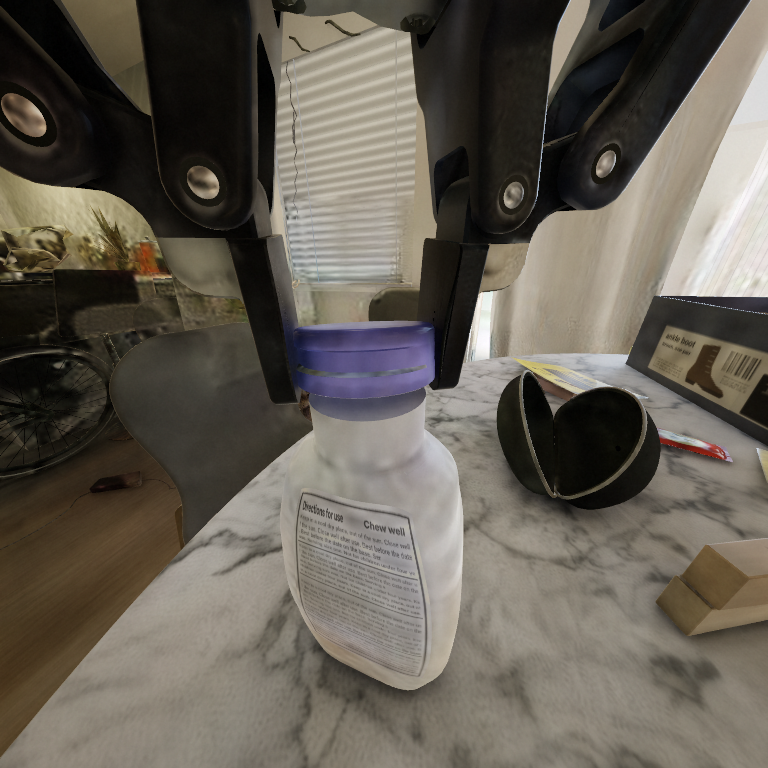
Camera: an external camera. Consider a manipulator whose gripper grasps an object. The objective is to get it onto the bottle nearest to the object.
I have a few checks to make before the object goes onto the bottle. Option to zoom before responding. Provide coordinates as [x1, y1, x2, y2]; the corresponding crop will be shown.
[290, 250, 500, 460]
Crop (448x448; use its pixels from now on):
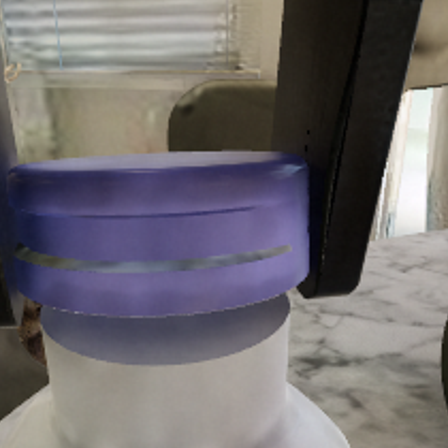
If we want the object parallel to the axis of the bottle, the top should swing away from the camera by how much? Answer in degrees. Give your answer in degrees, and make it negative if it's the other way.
-8
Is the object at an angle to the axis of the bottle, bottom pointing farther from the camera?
No
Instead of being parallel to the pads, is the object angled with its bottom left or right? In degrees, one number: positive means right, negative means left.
0
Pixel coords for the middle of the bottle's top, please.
[164, 299]
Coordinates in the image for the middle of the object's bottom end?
[163, 270]
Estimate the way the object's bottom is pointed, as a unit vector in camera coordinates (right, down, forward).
[0.04, 0.96, 0.28]
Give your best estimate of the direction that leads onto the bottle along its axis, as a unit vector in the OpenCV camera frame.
[0.02, 0.91, 0.41]
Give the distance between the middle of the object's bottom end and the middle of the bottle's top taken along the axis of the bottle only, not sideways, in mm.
4
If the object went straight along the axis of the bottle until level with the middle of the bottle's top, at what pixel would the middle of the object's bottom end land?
[165, 299]
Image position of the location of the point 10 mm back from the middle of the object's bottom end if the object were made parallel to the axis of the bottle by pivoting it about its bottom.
[160, 200]
